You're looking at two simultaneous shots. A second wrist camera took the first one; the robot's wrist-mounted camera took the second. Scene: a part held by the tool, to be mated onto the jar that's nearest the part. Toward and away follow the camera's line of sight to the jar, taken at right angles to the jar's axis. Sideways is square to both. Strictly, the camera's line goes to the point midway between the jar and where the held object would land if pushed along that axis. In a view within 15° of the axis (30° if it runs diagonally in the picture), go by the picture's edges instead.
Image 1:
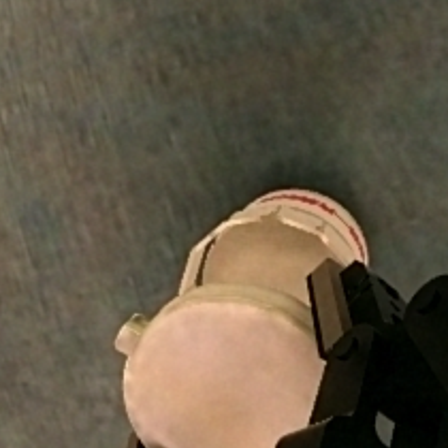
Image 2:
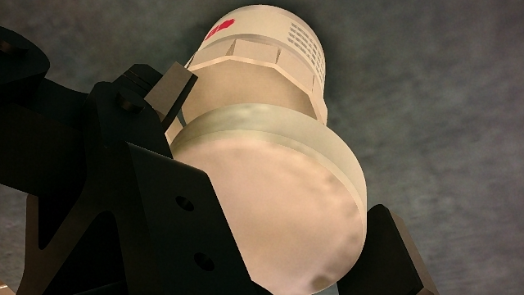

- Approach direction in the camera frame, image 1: [0.13, -0.06, 0.99]
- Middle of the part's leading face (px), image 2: (262, 191)
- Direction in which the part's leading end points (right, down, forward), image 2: [0.17, -0.56, 0.81]
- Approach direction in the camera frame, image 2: [0.14, -0.59, 0.80]
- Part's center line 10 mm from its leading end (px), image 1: (235, 399)
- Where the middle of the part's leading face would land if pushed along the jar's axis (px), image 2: (275, 131)
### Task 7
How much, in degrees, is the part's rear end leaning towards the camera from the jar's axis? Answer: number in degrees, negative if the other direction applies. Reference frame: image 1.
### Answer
2
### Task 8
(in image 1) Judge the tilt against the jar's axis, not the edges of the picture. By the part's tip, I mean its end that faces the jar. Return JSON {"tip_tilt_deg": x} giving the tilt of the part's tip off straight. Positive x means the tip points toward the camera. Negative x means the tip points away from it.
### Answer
{"tip_tilt_deg": -2}
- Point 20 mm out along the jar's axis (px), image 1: (251, 332)
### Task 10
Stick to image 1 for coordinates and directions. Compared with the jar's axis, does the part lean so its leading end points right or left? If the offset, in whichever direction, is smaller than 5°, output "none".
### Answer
none
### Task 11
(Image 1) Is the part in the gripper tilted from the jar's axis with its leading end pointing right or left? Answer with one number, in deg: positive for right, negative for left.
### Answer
-1
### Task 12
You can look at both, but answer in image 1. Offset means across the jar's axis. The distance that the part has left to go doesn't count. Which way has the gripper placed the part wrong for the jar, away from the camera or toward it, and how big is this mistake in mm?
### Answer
Away from the camera, 9.4 mm.
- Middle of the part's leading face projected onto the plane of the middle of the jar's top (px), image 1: (266, 338)
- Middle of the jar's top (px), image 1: (268, 304)
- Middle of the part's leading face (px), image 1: (243, 381)
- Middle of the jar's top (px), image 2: (242, 132)
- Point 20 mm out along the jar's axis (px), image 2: (229, 173)
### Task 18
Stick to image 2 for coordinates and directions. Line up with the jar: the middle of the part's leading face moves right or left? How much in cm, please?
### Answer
Left, 0.97 cm
